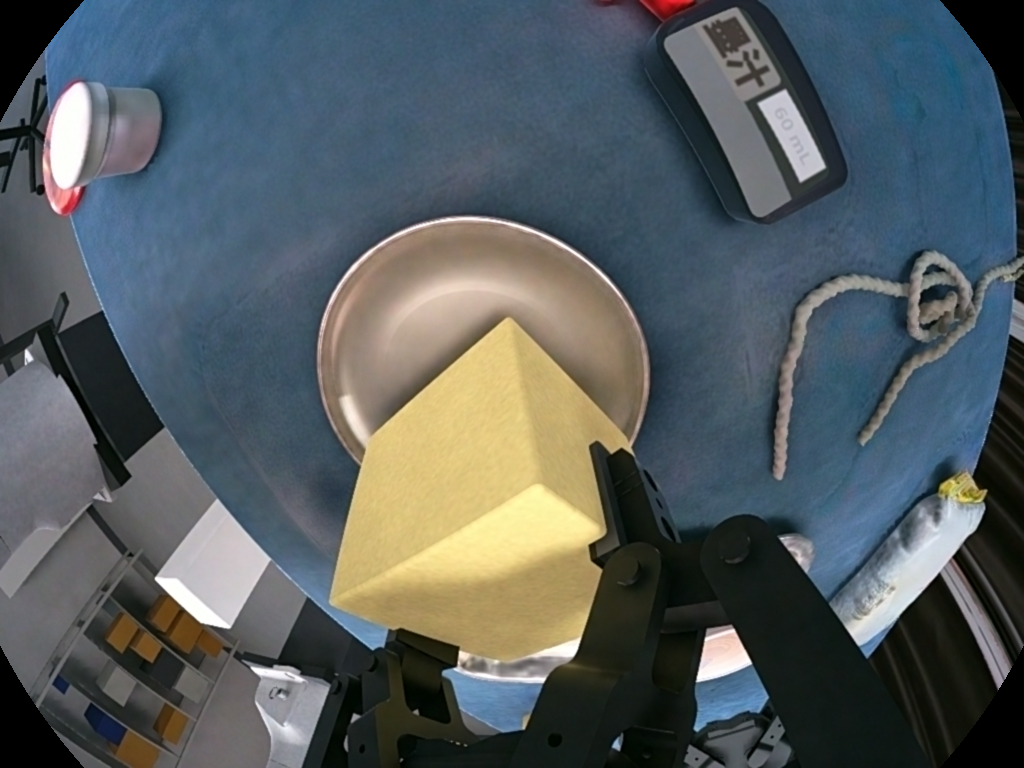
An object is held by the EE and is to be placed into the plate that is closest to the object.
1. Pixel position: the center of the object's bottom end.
(500, 439)

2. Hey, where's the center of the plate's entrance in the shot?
(471, 401)

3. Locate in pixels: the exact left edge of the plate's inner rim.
(317, 358)

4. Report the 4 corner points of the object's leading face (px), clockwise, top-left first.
(368, 437), (508, 314), (626, 436), (495, 519)

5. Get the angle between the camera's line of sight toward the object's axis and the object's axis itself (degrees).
42°

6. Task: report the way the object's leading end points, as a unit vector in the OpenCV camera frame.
[-0.08, -0.55, 0.83]

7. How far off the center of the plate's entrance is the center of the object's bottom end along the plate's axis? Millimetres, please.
11 mm

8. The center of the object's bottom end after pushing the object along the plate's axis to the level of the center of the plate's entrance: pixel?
(503, 422)

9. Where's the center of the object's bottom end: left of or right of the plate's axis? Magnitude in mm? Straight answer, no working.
Right, 14 mm

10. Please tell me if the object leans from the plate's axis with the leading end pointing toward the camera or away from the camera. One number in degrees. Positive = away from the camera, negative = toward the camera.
-4

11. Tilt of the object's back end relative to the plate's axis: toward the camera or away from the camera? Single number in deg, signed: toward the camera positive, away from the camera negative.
-4

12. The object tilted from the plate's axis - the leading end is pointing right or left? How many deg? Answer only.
Left, 11°

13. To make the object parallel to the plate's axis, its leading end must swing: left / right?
Right

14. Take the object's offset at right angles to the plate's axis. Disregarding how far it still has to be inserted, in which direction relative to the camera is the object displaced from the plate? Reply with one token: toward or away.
away

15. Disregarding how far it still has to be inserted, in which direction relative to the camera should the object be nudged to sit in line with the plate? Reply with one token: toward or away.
toward
